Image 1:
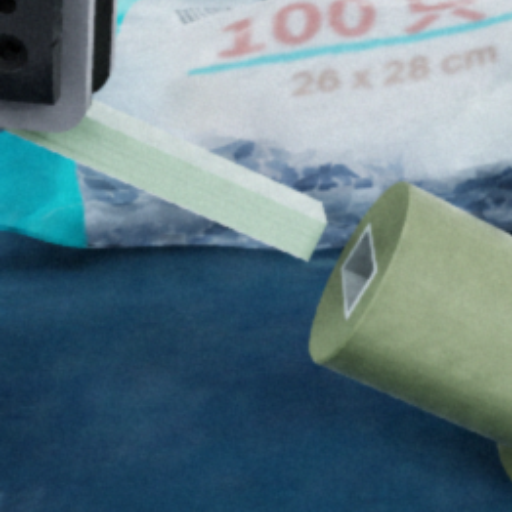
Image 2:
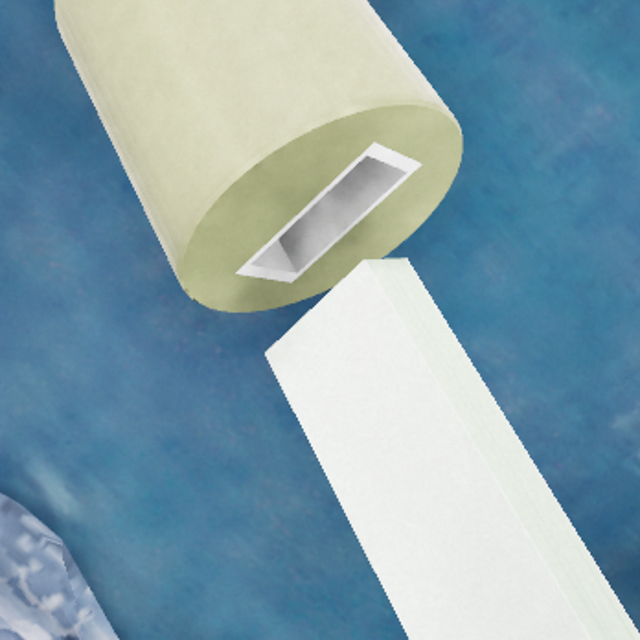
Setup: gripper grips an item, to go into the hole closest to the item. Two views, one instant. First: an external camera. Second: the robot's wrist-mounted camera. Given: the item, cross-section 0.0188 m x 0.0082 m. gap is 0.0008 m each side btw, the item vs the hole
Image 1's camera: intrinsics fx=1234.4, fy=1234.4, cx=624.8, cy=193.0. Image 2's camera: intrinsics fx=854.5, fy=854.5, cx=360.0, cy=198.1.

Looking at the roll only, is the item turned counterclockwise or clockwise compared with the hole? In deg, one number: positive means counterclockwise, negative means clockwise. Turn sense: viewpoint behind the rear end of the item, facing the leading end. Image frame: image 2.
+9.1
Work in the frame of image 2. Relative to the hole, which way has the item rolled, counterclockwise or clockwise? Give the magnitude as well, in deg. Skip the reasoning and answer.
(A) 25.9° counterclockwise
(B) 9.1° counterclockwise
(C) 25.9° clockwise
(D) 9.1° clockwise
B
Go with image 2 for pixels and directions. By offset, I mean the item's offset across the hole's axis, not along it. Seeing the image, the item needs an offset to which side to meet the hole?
The right
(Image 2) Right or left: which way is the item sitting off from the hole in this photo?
left
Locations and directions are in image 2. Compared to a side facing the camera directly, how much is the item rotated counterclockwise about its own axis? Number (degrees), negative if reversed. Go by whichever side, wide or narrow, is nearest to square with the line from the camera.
+35.7
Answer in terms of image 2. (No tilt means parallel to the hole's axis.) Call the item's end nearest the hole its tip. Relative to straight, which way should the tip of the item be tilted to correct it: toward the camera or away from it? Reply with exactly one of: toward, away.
away
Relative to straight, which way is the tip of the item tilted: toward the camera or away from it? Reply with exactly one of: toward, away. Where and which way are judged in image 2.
toward
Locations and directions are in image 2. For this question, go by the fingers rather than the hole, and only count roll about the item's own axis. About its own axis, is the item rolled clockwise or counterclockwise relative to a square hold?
counterclockwise
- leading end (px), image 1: (314, 230)
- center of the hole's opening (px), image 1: (358, 269)
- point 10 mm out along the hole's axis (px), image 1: (312, 247)
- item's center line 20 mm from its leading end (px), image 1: (217, 187)
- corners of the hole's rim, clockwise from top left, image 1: (368, 228), (374, 270), (347, 312), (343, 268)
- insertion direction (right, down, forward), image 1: [0.80, 0.45, 0.39]
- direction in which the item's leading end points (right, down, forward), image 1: [0.84, 0.42, 0.35]
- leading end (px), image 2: (335, 306)
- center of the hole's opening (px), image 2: (329, 218)
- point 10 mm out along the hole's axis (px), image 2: (368, 282)
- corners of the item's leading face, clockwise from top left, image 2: (264, 353), (363, 259), (406, 258), (310, 346)
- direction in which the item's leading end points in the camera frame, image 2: [-0.48, -0.78, 0.41]
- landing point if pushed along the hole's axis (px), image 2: (296, 239)
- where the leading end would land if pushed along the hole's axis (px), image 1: (361, 253)
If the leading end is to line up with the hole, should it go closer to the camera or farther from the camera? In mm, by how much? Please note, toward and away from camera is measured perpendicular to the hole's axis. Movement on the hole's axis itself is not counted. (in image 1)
3.8 mm closer
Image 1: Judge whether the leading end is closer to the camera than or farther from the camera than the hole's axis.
farther
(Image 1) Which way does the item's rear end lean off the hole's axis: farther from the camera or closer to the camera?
farther
